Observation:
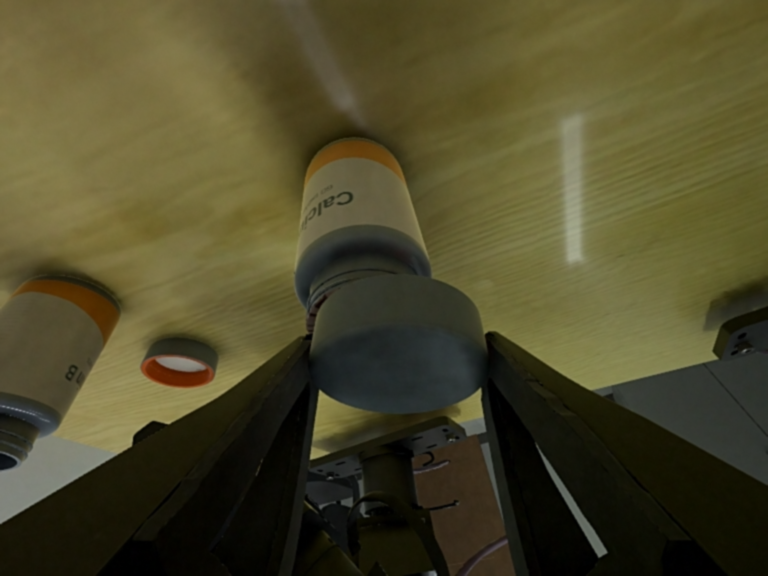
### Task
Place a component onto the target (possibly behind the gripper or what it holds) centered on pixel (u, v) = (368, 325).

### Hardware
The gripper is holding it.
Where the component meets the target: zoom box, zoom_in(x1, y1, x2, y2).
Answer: zoom_in(230, 80, 590, 440)
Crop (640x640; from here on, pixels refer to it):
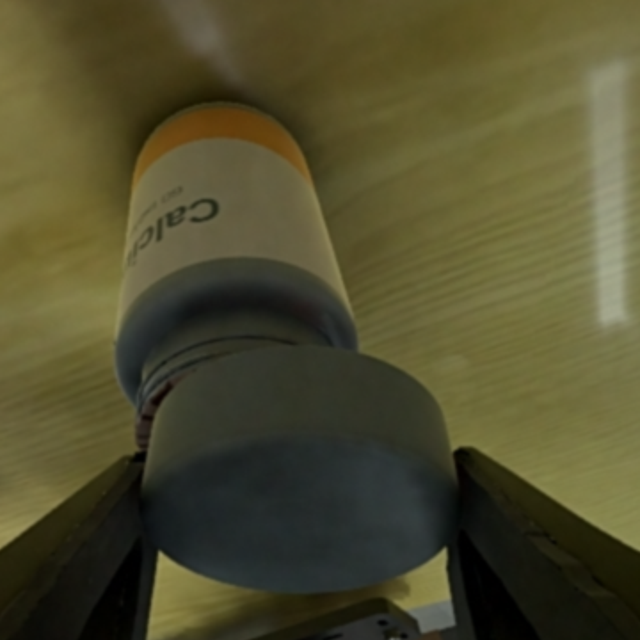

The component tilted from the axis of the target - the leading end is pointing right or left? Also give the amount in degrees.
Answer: 7 deg right

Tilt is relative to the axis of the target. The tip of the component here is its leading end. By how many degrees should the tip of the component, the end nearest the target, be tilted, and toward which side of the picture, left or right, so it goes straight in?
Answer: 7° to the left

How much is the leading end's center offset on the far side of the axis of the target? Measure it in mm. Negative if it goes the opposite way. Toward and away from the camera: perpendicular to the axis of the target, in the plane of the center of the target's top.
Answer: -3.3

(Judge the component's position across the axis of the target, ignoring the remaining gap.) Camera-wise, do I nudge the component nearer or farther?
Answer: farther

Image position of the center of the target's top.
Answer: (246, 437)

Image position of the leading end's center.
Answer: (298, 446)

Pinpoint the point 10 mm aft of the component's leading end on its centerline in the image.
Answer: (298, 497)

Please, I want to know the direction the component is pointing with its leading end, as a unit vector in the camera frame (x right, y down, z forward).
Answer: [0.02, -0.73, 0.68]

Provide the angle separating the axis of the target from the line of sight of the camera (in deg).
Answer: 53

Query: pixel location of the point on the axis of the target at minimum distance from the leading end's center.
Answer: (249, 464)

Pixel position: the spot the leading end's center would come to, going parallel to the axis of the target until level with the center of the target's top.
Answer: (293, 420)
